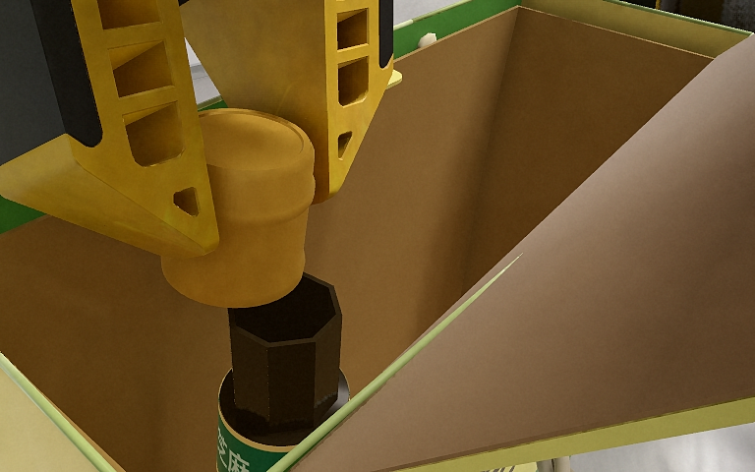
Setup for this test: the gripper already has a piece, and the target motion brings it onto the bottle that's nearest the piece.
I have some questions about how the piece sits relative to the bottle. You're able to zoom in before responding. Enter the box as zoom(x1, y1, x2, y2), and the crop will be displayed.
zoom(60, 50, 440, 430)
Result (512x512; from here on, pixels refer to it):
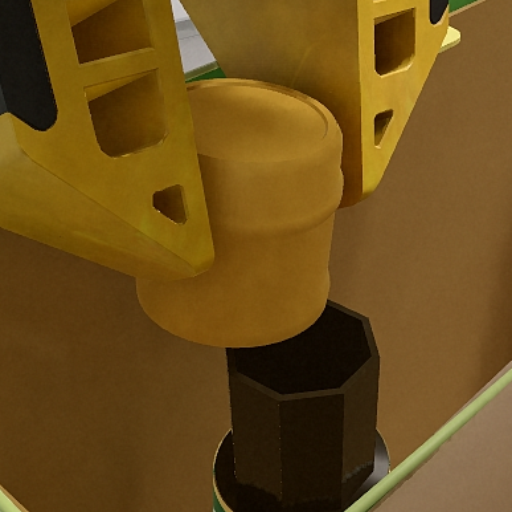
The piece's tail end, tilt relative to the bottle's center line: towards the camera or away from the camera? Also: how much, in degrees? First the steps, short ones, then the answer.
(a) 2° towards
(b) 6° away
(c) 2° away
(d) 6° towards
Lower end at (234, 287)
30 mm back along its center line: (243, 138)
If it were straight, that would be at (225, 141)
The difference has a component of 3.2 px away from the camera
At about 3.07 px/mm, that's 3.2 / 3.07 = 1.0 mm
Its tail end leans asin(1.0 / 30) = 2° that way, so its lower end points towards the camera
Final answer: c
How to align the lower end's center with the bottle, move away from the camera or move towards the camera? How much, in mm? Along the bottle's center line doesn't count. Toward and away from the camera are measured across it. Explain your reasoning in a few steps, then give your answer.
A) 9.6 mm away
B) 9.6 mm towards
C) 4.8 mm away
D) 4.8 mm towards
Lower end at (234, 287), bottle at (301, 344)
Gap along the axis ≈ 6.1 mm
Pushed straight on, it lands at (235, 313)
Its miss has a component of 34.7 px away from the camera
Scale that way ≈ 3.63 px/mm
Offset = 34.7 / 3.63 = 9.6 mm
Final answer: B
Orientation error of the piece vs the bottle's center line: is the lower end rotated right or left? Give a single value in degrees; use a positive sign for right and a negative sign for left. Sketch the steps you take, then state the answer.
Lower end at (234, 287)
30 mm back along its center line: (243, 138)
If it were straight, that would be at (225, 141)
The difference has a component of 18.3 px right
At about 6.29 px/mm, that's 18.3 / 6.29 = 2.9 mm
Its tail end leans asin(2.9 / 30) = 6° that way, so its lower end points left
Final answer: -6
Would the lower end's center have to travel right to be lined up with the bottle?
Yes
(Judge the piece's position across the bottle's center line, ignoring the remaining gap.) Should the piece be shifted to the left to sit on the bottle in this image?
No
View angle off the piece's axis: 54°
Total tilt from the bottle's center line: 6°
